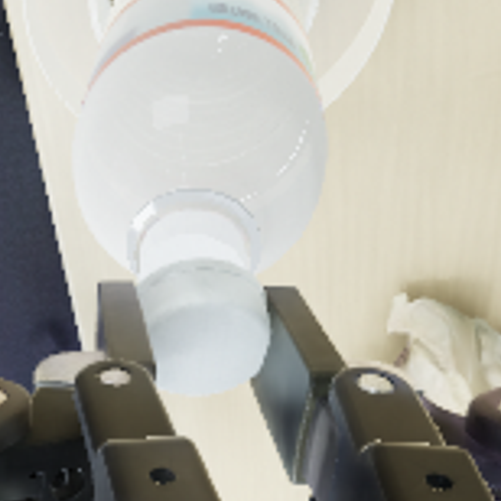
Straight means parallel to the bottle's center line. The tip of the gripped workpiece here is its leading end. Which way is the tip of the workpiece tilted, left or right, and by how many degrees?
Left, 8 degrees

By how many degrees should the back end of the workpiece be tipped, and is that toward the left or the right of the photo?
8°, toward the left.

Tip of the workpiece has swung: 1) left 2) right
1

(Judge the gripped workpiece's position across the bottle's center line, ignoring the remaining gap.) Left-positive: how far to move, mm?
1 mm

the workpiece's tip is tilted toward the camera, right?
yes

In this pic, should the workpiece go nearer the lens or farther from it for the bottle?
Nearer
